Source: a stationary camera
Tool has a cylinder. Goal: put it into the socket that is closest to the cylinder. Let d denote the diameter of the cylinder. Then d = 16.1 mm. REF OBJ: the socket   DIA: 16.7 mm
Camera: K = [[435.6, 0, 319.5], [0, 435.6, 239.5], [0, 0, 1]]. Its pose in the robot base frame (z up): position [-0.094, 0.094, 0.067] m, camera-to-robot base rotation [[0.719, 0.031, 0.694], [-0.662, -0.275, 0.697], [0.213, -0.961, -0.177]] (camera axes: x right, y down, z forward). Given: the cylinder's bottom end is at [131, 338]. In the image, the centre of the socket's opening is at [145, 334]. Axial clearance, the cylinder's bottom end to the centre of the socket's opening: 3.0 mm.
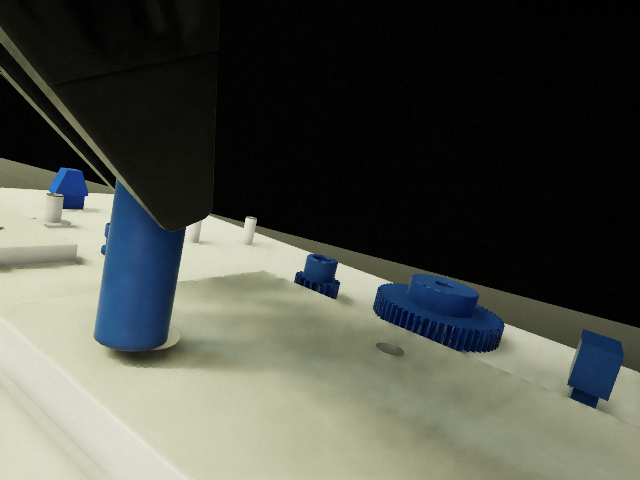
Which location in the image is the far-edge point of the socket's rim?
[146, 320]

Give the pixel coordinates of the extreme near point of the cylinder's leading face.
[128, 352]

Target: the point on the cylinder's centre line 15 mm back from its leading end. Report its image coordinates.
[141, 276]

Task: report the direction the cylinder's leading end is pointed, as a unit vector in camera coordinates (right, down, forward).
[-0.20, 0.97, 0.12]

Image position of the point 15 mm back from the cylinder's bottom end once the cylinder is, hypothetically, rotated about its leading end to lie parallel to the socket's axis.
[140, 277]

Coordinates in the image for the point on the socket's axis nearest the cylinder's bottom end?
[146, 323]

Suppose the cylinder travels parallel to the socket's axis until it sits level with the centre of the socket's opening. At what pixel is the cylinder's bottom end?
[129, 349]

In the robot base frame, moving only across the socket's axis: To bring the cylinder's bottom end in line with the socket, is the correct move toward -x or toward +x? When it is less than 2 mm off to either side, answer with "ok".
+x

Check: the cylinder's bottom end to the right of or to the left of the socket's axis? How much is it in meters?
0.003 m left

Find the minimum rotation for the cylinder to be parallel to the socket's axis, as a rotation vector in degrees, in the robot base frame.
[3, -2, 0]

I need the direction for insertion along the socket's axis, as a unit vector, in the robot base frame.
[0.00, 0.00, -1.00]

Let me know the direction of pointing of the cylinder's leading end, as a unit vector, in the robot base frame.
[-0.03, -0.05, -1.00]

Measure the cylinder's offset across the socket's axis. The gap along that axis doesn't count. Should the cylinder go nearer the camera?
No

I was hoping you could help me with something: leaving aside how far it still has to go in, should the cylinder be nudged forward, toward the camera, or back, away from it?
back

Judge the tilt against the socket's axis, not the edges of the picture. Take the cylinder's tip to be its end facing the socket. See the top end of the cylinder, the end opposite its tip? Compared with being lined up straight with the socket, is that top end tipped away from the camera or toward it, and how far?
Away from the camera, 4 degrees.

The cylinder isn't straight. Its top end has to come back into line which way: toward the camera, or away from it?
toward
